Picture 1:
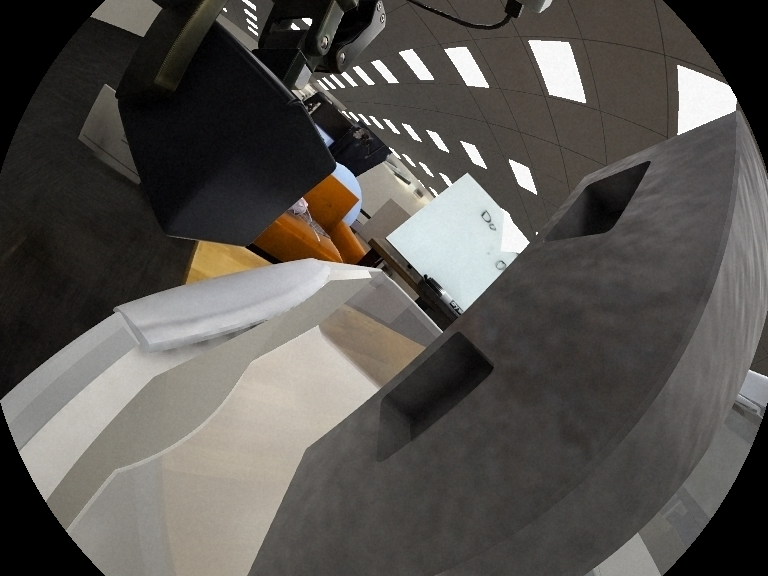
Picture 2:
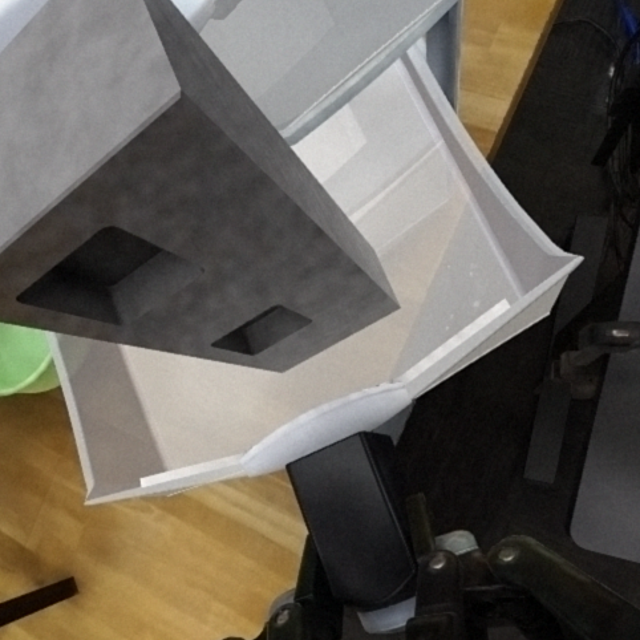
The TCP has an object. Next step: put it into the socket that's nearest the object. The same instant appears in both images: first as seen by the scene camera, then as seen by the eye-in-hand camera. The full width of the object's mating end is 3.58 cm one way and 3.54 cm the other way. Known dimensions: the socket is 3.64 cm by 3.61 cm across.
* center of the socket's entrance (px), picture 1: (425, 388)

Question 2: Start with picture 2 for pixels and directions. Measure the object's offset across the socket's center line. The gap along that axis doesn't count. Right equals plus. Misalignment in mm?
11 mm

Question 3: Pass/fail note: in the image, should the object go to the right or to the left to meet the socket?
To the left
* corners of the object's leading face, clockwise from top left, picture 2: (281, 465), (363, 429), (391, 434), (321, 464)
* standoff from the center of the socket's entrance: 62 mm
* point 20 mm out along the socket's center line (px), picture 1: (374, 339)

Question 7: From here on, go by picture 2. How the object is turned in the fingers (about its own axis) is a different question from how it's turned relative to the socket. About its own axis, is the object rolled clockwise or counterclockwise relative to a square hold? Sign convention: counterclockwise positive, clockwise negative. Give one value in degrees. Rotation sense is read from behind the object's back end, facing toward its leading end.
8
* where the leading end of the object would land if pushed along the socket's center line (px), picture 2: (282, 312)

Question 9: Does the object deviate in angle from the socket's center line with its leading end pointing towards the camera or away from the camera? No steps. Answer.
away
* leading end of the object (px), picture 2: (340, 449)
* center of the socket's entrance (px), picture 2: (264, 332)
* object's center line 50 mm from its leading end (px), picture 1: (193, 87)

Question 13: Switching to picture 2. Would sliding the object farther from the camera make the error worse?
No
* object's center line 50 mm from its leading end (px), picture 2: (383, 571)
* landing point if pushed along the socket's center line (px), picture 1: (459, 392)

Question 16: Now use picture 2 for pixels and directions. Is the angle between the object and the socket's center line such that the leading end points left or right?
right

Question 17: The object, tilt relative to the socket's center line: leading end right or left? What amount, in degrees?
right, 3 degrees
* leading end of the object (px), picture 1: (263, 192)
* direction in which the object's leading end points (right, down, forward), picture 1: [0.62, 0.79, 0.02]
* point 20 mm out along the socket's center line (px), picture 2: (280, 372)

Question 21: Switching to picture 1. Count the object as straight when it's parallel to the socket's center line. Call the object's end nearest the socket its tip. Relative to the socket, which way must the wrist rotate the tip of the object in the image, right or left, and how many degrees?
Right, 6 degrees

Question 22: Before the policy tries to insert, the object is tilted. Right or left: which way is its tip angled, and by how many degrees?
Left, 6 degrees
